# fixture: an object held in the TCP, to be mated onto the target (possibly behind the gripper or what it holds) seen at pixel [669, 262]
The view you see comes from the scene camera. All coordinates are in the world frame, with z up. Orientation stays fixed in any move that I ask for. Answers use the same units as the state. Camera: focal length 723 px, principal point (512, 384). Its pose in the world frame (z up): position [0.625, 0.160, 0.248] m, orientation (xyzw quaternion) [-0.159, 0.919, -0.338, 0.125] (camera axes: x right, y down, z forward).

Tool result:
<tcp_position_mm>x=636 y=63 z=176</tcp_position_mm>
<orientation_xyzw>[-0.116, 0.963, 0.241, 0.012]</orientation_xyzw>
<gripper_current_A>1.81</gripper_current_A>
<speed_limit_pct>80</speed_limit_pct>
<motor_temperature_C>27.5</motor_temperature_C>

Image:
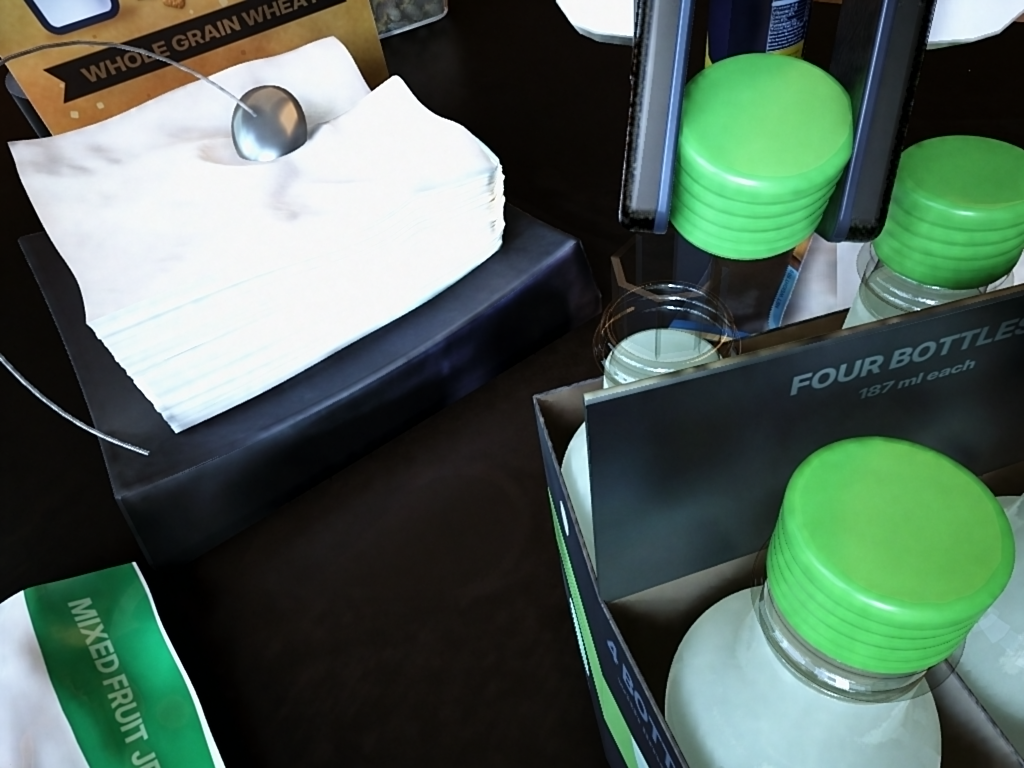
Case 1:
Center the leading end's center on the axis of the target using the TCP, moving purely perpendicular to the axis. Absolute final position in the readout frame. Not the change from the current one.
x=646 y=67 z=176
